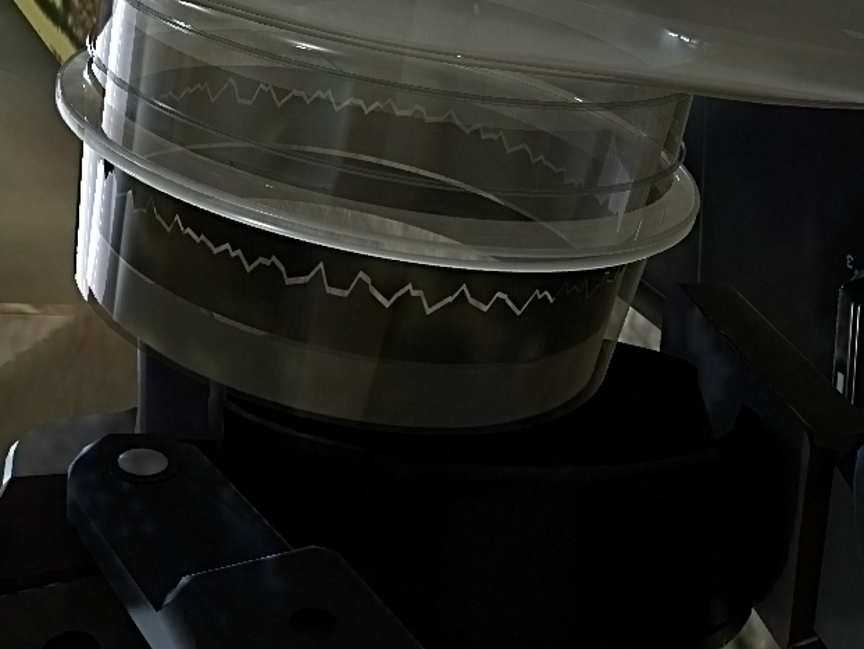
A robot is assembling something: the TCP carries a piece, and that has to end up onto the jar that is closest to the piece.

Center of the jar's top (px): [336, 294]
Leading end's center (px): [468, 380]
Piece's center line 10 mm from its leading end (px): [465, 478]
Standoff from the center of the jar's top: 1.14 cm
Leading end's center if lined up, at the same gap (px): [314, 404]
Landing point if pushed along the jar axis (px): [492, 277]
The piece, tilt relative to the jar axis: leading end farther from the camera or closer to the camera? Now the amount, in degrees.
11 degrees farther
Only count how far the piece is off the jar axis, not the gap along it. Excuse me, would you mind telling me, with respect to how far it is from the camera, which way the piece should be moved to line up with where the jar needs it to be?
Nearer the camera
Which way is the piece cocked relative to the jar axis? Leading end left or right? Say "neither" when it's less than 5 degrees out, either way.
Left
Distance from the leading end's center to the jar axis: 1.90 cm
